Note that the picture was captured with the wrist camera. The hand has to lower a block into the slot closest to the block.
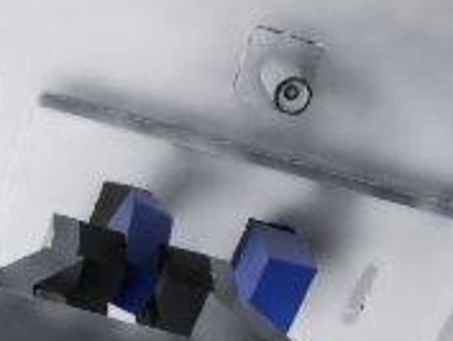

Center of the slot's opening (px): (113, 231)
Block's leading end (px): (124, 225)
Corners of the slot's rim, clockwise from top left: (109, 188), (145, 197), (117, 272), (83, 263)
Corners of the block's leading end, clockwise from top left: (134, 185), (159, 199), (115, 263), (90, 250)
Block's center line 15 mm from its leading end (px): (127, 258)
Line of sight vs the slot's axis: 28.2°
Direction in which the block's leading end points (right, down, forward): [0.03, -0.35, 0.94]
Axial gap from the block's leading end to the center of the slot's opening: 7 mm
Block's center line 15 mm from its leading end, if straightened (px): (128, 259)
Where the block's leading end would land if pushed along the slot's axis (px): (123, 211)
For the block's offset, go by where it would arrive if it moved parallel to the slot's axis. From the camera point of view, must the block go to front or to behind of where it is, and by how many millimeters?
To behind, 5 mm
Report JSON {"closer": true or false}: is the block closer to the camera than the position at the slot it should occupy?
{"closer": true}
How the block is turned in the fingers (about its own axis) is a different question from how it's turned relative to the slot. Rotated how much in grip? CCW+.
-12.8°
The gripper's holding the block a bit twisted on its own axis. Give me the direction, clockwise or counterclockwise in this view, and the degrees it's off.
Clockwise, 12.8°
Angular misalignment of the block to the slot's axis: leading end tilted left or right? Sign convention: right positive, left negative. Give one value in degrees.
0.8
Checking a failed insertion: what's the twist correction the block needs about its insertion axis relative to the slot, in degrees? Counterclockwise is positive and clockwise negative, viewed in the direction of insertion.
13.6°
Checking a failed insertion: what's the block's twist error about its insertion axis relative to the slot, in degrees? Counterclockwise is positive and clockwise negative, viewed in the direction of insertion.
-13.6°
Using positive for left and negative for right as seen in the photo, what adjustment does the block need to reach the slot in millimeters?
+3 mm
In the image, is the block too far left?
No
